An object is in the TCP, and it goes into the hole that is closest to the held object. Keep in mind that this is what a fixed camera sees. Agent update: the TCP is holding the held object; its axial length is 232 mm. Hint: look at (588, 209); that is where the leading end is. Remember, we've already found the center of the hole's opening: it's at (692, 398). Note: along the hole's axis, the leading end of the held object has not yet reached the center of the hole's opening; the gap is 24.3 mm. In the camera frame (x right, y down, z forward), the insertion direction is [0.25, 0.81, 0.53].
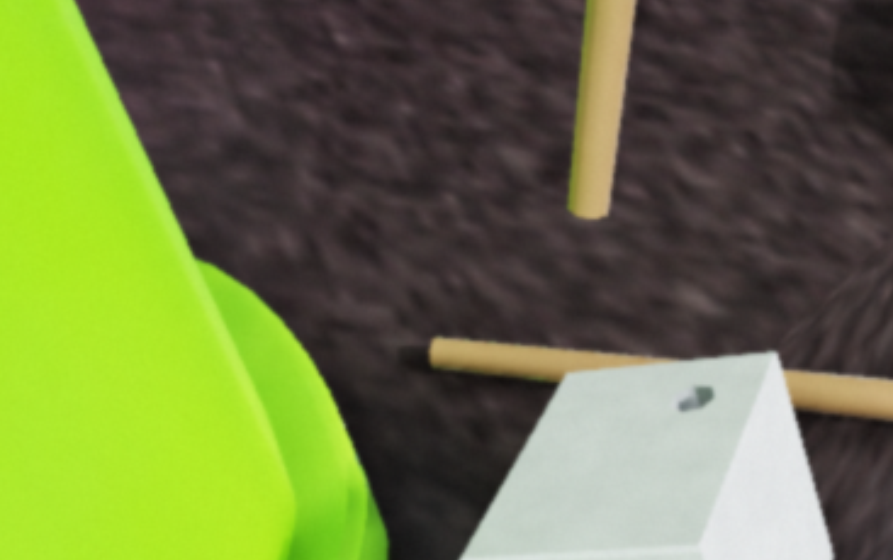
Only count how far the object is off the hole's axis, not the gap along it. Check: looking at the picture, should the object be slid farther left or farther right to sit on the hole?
Farther right

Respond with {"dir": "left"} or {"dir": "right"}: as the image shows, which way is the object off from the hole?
{"dir": "left"}

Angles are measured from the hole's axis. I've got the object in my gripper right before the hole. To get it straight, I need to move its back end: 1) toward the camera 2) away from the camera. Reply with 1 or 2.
2

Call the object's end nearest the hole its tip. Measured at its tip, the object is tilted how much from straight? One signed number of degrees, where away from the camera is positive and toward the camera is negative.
+6°

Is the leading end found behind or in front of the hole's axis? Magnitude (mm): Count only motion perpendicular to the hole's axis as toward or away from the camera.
behind, 5 mm

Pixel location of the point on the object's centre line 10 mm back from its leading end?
(597, 126)

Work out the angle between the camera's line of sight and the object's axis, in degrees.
64°

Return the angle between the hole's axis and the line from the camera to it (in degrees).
60°

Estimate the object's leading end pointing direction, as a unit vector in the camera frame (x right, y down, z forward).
[-0.15, 0.82, 0.56]

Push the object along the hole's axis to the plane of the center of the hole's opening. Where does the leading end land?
(648, 391)

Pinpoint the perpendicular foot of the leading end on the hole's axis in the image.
(634, 213)
